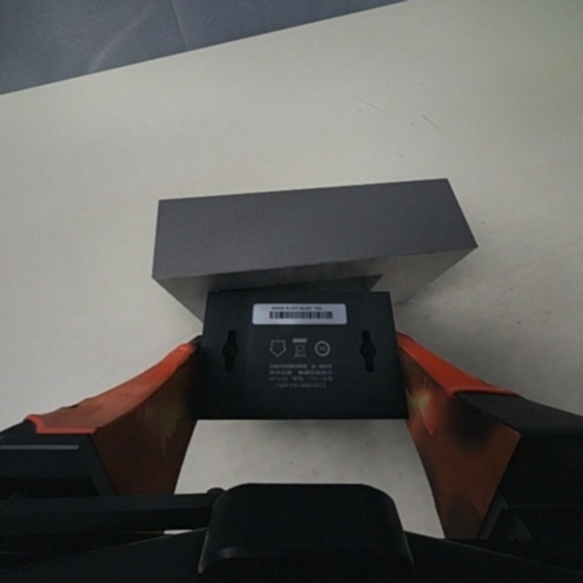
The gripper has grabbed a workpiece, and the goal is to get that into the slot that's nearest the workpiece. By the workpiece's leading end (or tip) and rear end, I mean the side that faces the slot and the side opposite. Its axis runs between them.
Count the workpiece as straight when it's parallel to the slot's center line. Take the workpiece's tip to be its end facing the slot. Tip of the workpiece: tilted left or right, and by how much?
Right by 7°
